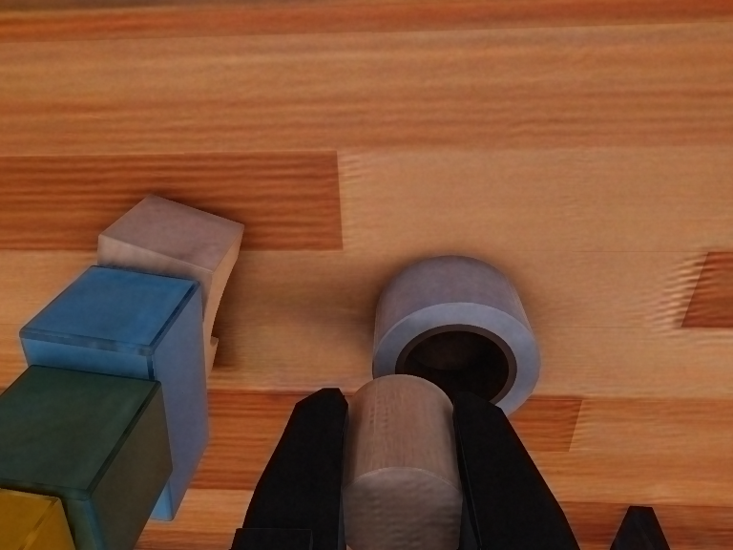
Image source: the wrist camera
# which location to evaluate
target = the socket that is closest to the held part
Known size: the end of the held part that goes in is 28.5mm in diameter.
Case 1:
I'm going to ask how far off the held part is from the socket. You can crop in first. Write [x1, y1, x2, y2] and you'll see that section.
[250, 150, 650, 550]
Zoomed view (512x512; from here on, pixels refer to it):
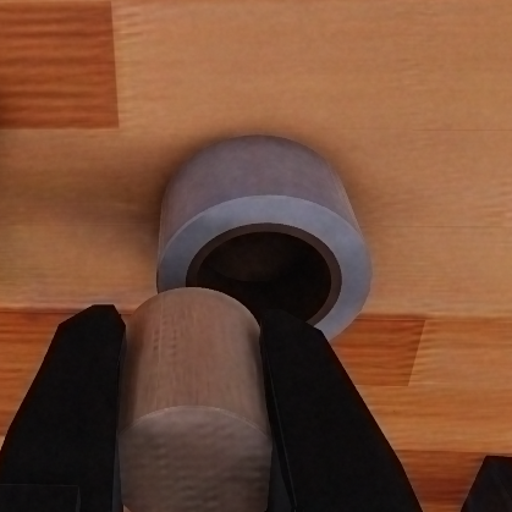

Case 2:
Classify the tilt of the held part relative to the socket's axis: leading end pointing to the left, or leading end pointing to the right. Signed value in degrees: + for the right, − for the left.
-0.9

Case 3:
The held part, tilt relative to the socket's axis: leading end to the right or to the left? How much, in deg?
left, 0.9°

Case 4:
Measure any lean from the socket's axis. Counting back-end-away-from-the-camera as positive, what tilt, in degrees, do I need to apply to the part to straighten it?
6.9 degrees

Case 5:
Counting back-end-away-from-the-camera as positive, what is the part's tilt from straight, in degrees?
-6.9 degrees
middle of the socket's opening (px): [262, 285]
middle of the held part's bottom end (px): [192, 343]
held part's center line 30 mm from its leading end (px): [193, 469]
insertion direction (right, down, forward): [0.06, -0.51, 0.86]
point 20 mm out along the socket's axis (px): [272, 354]
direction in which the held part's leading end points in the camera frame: [0.06, -0.40, 0.91]
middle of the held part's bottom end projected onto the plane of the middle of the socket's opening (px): [192, 285]
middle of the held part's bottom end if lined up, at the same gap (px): [271, 343]
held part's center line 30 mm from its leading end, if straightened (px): [192, 484]
